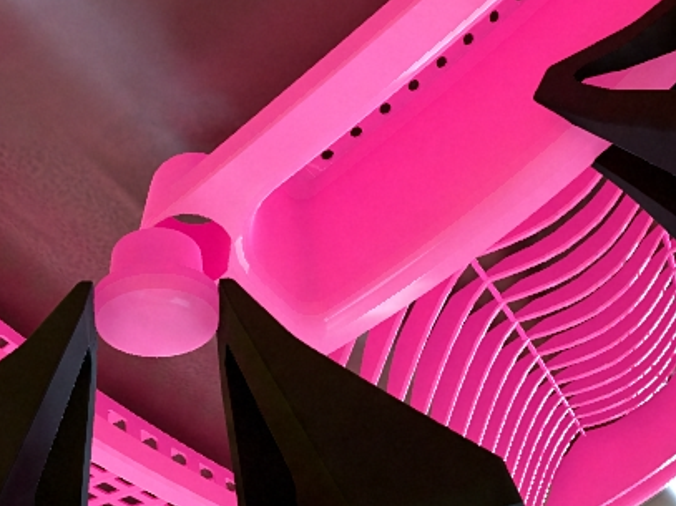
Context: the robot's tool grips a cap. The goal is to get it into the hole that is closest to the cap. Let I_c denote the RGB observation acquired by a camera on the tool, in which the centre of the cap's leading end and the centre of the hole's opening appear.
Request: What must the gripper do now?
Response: Tilt the cap's rear end 7.4° left and 10.5° to the near side, pivoting on its leading end. Shift the cap 8.0 mm right and 3.2 mm to the far side. Then guide it straight in.
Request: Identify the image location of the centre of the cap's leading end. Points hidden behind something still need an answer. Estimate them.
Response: (156,258)
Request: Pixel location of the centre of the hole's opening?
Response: (189,251)
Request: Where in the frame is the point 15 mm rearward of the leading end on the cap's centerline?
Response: (156,307)
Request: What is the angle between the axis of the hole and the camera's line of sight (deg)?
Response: 36.7
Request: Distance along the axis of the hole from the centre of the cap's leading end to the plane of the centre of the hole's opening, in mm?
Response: 9.0 mm
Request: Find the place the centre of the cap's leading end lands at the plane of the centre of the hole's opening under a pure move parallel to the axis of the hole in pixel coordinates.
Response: (160,238)
